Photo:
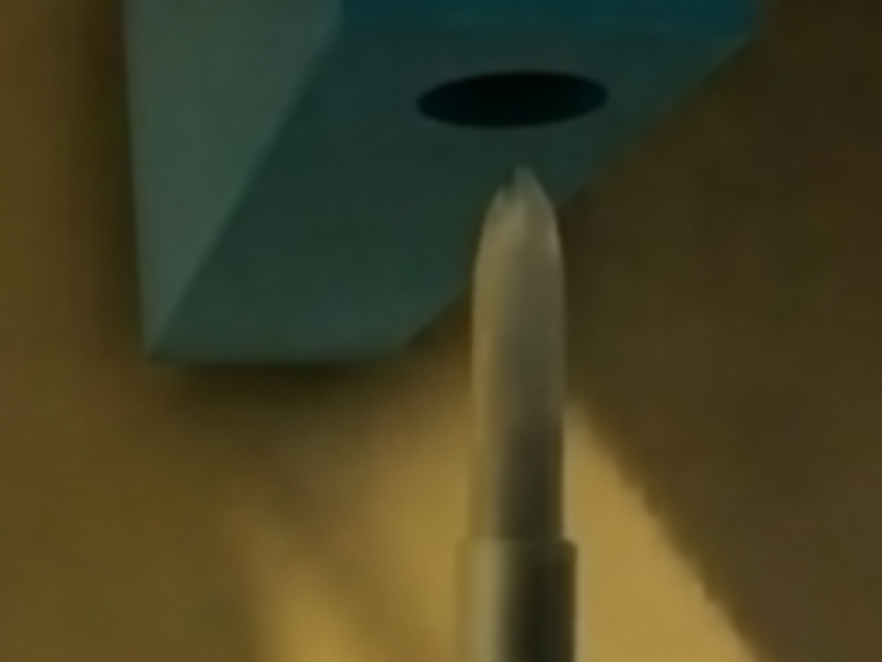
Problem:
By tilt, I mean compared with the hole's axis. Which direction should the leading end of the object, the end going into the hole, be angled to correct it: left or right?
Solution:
left
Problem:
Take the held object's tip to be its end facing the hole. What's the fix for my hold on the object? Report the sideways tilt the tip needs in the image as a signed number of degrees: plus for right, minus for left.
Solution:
-4°
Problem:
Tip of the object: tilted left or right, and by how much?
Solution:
Right by 4°
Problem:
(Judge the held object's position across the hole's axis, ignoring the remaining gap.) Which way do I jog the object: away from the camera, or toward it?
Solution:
away
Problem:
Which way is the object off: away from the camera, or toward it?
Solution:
toward
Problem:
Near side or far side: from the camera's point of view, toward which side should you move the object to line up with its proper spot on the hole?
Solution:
Far side
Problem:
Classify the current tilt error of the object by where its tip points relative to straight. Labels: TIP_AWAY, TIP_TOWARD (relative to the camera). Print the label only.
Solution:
TIP_TOWARD
